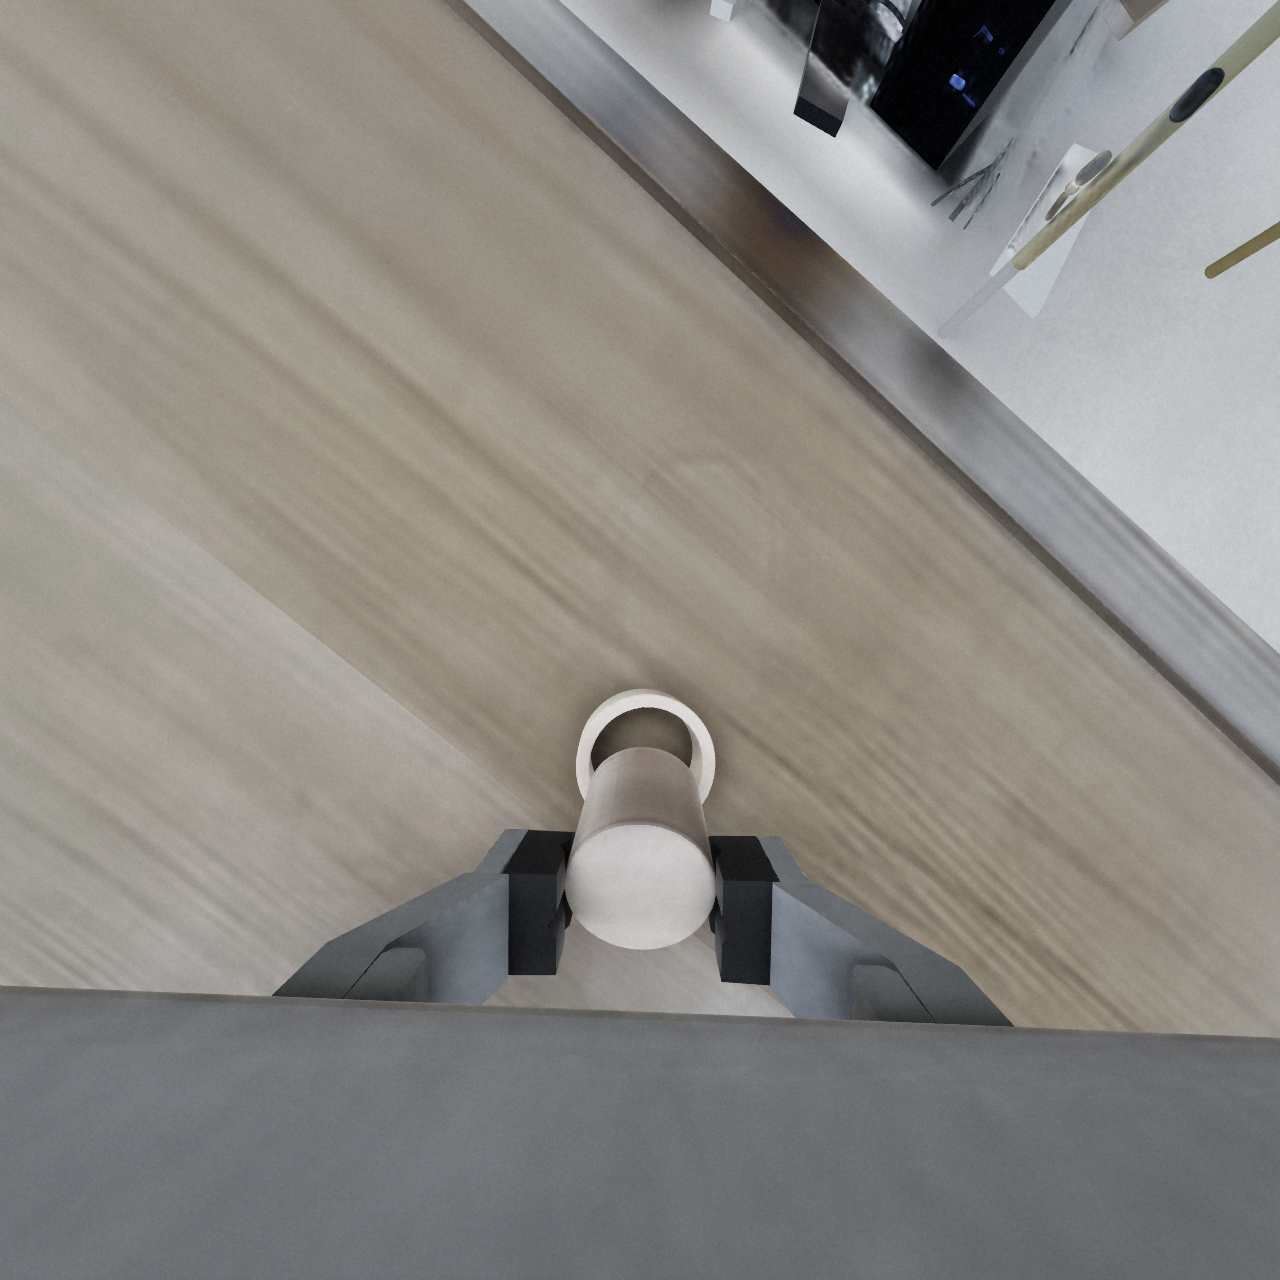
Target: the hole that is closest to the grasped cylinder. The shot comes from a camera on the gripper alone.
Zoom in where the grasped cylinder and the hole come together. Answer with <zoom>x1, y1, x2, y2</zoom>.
<zoom>520, 650, 780, 910</zoom>
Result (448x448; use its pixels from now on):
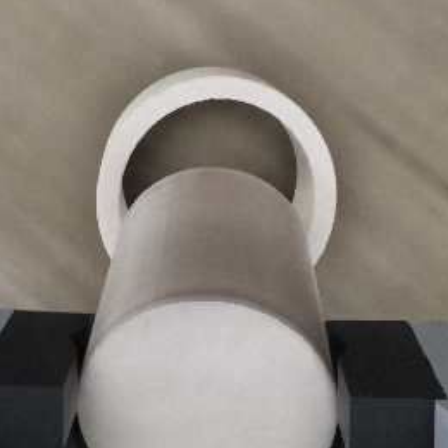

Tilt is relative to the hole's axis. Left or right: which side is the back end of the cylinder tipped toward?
Left

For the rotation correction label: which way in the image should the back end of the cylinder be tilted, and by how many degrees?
Right, 11°

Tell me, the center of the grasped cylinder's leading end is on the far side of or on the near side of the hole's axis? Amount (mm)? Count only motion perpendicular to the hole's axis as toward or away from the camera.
Far side, 4.7 mm

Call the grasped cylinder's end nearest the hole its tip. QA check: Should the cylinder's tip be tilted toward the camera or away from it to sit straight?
The tip should be tilted 11° away from the camera.

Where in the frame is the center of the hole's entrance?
(218, 198)

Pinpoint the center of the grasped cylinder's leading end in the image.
(213, 251)

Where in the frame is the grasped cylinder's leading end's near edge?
(183, 168)

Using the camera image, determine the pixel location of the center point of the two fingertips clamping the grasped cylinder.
(209, 364)

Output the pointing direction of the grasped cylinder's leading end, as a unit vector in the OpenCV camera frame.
[0.03, -0.22, 0.97]

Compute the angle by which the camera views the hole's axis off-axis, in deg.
18 degrees

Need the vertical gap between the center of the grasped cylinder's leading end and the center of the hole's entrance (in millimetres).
8.1 mm

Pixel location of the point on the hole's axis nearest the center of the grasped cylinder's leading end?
(224, 215)

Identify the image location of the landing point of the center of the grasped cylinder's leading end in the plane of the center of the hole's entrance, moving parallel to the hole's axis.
(208, 232)
